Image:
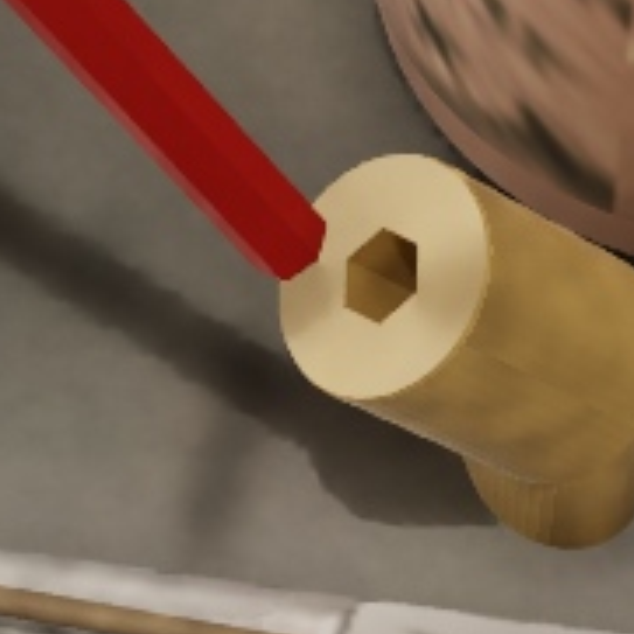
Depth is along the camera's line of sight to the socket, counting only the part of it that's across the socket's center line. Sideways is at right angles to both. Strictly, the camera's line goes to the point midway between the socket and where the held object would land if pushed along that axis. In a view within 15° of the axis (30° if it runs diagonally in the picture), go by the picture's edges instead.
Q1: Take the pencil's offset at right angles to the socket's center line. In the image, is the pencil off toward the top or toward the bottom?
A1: Bottom
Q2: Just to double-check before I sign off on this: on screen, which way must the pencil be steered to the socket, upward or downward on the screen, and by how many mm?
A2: Upward, 1.4 mm
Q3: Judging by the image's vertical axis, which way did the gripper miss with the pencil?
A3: Down
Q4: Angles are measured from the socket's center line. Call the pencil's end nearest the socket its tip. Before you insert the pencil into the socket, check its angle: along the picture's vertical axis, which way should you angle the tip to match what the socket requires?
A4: Up
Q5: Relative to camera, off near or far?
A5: Far
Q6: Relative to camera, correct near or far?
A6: Near
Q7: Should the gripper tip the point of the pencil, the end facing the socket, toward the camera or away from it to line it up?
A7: Away from it
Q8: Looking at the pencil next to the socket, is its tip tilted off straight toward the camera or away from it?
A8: Its tip is tilted off toward the camera.
